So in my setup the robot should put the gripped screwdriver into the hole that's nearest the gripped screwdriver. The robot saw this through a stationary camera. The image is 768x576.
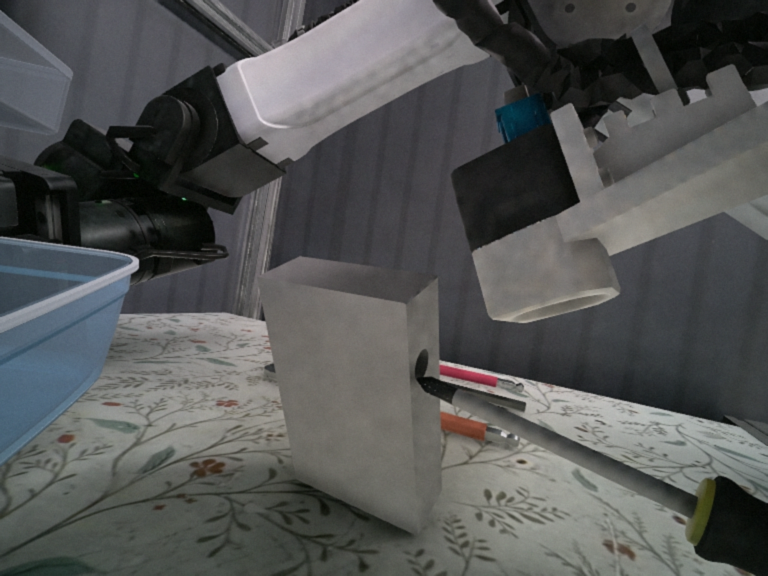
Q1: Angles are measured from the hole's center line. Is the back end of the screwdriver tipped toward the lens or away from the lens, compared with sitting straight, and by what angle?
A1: Toward the lens, 4°
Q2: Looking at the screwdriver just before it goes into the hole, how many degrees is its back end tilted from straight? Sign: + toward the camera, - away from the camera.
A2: +4°
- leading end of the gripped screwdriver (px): (417, 379)
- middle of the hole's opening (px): (421, 365)
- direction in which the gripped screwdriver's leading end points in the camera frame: [-0.78, -0.26, 0.57]
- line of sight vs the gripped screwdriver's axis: 64°
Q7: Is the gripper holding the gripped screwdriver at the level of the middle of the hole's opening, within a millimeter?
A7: yes
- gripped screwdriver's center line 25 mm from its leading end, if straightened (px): (491, 399)
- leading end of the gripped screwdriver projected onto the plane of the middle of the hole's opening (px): (417, 378)
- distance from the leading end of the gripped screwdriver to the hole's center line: 5 mm
